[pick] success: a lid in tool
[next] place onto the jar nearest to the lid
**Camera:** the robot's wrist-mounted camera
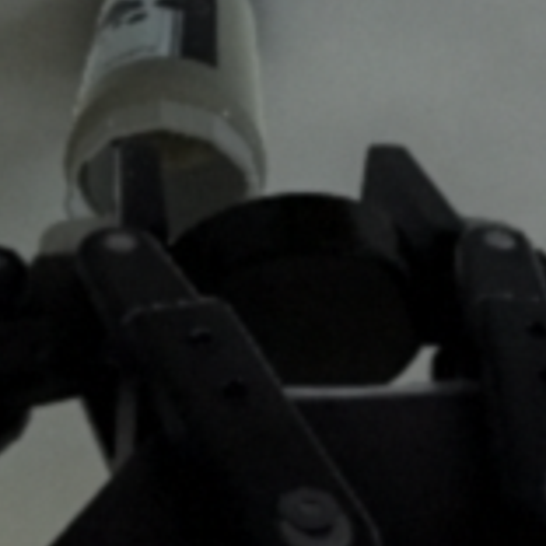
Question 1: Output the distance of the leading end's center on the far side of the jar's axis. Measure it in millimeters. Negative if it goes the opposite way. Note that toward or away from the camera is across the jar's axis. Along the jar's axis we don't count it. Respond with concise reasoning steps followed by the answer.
Leading end at (283, 290), jar at (161, 208)
Gap along the axis ≈ 31.6 mm
Pushed straight on, it lands at (274, 183)
Its miss has a component of 24.6 px toward the camera
Scale that way ≈ 4.27 px/mm
Offset = 24.6 / 4.27 = 5.8 mm
=> -5.8
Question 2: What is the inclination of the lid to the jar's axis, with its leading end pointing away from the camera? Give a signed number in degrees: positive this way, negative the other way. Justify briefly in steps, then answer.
Leading end at (283, 290)
10 mm back along its center line: (291, 338)
If it were straight, that would be at (286, 332)
The difference has a component of 7.1 px away from the camera
At about 4.68 px/mm, that's 7.1 / 4.68 = 1.5 mm
Its rear end leans asin(1.5 / 10) = 9° that way, so its leading end points toward the camera
=> -9
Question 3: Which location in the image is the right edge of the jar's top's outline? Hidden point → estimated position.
(260, 208)
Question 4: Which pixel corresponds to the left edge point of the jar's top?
(64, 207)
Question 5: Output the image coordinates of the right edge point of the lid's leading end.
(414, 280)
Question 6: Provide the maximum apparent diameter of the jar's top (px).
194
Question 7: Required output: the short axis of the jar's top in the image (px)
158
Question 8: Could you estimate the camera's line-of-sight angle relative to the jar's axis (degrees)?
35
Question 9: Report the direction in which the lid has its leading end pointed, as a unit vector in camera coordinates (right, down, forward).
[0.01, -0.63, 0.78]
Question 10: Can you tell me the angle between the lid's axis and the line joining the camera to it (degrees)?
50
